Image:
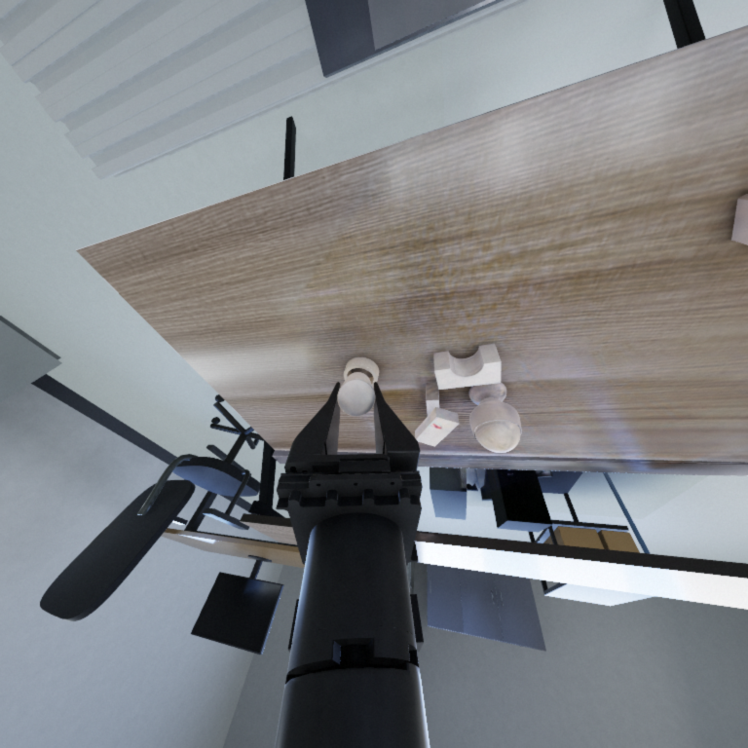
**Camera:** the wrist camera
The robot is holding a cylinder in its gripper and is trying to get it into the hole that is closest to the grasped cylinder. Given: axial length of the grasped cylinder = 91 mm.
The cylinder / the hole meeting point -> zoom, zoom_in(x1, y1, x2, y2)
zoom_in(270, 330, 410, 470)
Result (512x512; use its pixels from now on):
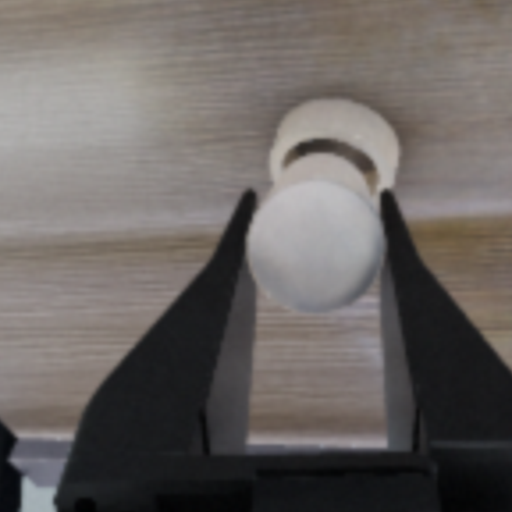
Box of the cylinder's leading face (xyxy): [274, 153, 368, 247]
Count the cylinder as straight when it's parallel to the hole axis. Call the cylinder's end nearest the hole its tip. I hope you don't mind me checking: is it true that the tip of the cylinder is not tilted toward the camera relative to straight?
Yes
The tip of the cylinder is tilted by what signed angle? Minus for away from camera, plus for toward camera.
-43°
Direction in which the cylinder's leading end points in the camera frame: [-0.06, -0.07, 1.00]
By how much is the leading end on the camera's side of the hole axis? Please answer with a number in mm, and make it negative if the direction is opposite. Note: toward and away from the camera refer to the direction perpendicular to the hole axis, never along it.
2
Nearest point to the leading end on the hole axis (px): [322, 204]
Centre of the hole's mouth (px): [330, 174]
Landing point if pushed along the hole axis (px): [329, 170]
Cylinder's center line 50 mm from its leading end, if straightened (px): [286, 330]
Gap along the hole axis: 13 mm
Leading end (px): [321, 200]
